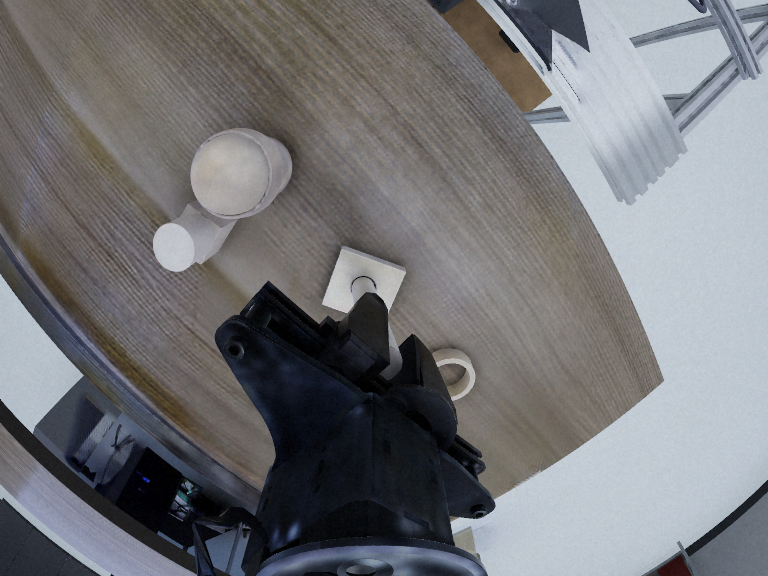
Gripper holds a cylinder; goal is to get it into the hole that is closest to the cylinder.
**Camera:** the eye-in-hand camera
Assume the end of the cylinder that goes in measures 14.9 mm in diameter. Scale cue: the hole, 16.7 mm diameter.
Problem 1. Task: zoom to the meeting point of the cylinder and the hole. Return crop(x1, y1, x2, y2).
crop(300, 230, 400, 330)
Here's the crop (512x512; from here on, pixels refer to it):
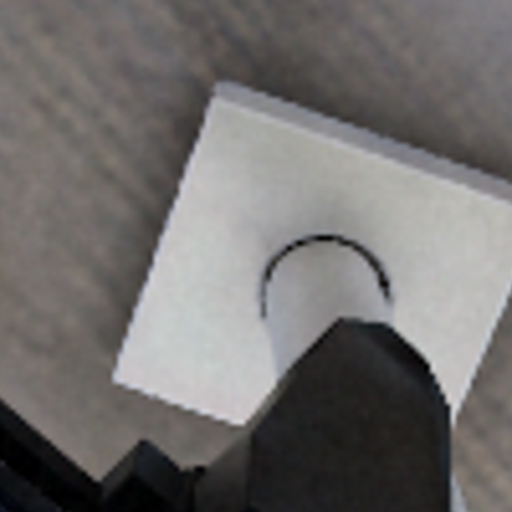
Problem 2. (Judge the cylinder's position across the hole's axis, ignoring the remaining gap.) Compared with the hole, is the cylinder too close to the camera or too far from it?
Too close
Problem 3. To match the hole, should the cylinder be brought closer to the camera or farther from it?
Farther
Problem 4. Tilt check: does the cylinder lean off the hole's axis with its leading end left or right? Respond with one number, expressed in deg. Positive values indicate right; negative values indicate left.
-6
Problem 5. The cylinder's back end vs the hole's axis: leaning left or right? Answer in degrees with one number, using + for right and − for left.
6
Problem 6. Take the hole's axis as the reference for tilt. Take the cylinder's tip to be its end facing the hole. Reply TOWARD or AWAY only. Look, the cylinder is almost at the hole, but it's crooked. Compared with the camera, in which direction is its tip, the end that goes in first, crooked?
AWAY
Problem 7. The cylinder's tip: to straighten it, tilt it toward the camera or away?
Toward, by 9°.
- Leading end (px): [322, 296]
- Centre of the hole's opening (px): [325, 298]
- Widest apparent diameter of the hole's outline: 131 px
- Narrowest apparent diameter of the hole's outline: 121 px
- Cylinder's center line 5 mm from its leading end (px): [325, 306]
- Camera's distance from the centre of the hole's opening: 25.1 cm
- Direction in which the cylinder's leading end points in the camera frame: [-0.13, -0.23, 0.96]
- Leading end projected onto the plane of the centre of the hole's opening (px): [323, 287]
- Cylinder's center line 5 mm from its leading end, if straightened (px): [320, 311]
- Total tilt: 11°
